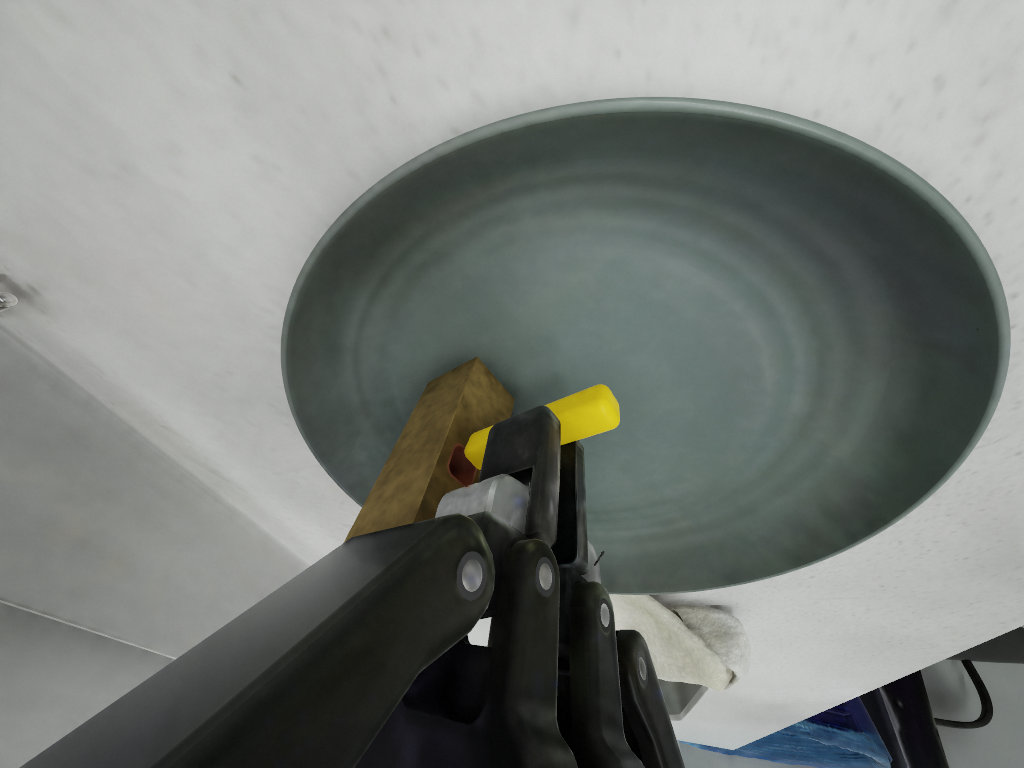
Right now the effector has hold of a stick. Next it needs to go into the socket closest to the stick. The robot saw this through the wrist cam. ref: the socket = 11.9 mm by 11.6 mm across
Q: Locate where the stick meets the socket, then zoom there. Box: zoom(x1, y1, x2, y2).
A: zoom(390, 410, 500, 520)
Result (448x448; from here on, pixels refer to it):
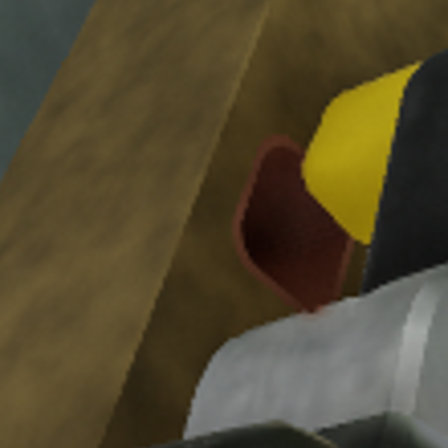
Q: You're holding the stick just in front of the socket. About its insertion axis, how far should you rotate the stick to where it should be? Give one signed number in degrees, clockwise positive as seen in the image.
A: -5.3°
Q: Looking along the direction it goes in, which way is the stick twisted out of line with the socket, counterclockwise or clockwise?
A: It's twisted 5.3° clockwise out of line.
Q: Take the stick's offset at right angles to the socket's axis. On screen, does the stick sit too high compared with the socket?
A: Yes
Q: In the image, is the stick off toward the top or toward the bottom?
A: Top
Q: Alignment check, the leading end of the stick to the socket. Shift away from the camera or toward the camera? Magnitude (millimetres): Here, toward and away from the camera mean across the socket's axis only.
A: Toward, 4 mm
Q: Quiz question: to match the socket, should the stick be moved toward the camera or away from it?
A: Toward it
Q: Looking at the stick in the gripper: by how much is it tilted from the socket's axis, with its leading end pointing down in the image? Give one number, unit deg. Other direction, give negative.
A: -0.3
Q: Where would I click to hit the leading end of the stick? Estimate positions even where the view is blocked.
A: (340, 174)
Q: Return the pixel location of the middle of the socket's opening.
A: (298, 225)
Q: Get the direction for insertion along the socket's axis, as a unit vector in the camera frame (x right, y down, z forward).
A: [-0.81, 0.37, 0.47]
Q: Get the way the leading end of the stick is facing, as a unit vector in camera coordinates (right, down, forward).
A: [-0.80, 0.36, 0.48]
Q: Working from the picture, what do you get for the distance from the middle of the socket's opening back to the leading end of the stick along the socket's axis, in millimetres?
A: 3 mm
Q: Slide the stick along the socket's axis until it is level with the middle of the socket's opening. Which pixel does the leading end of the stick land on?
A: (316, 183)
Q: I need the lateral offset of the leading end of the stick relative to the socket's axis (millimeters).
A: 5 mm
